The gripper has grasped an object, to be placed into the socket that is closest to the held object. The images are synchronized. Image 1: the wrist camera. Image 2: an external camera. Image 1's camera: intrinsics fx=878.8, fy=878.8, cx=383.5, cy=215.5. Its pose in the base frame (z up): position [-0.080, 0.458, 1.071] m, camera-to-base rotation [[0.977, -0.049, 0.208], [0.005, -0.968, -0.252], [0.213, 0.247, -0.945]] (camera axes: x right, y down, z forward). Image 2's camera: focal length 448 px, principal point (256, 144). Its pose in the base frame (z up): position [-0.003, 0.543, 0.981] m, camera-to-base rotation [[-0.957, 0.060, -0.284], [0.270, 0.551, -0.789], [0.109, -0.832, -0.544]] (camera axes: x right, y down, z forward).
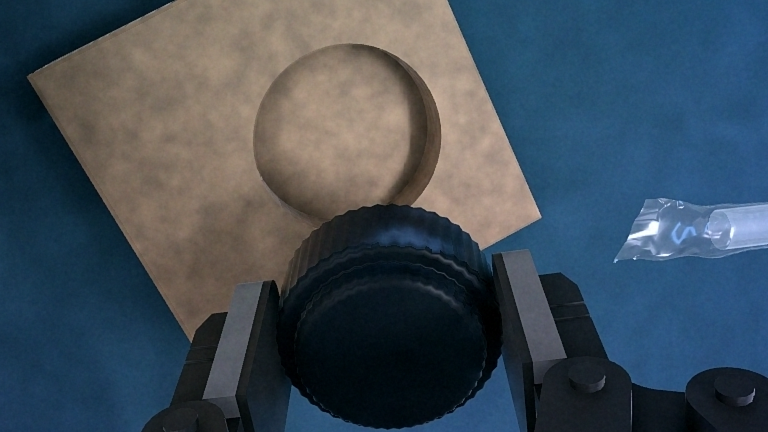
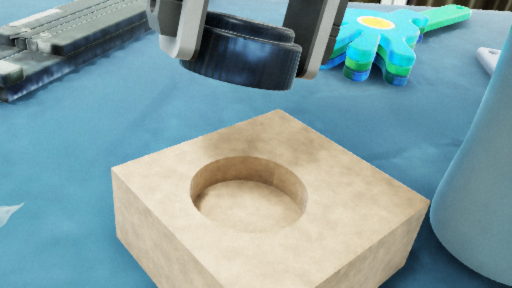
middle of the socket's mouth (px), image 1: (349, 140)
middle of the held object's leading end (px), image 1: (388, 296)
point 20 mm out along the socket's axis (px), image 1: (366, 156)
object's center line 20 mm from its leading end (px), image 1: (389, 359)
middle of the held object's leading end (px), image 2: (236, 75)
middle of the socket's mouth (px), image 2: (249, 190)
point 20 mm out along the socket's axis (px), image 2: (255, 143)
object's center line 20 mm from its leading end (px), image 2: (248, 20)
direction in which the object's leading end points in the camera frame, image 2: [-0.23, 0.93, 0.27]
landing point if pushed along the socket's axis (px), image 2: (229, 150)
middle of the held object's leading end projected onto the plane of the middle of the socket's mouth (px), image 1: (357, 248)

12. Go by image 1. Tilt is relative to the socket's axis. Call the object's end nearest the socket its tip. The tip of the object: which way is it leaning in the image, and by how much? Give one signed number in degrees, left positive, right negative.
-11.5°

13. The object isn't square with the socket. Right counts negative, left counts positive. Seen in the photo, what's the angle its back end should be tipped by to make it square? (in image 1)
-11.5°

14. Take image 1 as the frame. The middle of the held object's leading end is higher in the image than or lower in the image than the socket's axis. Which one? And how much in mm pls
lower, 25.4 mm

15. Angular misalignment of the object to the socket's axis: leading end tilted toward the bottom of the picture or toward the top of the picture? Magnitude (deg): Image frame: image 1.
up, 13.7 deg

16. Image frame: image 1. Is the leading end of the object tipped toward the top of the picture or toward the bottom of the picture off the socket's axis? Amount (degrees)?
up, 13.7 deg

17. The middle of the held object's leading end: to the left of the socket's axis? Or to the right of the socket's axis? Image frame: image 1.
right

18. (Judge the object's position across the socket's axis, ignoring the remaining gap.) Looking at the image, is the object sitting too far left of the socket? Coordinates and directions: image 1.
No

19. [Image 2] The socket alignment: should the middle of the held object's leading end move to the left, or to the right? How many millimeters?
right, 9.3 mm
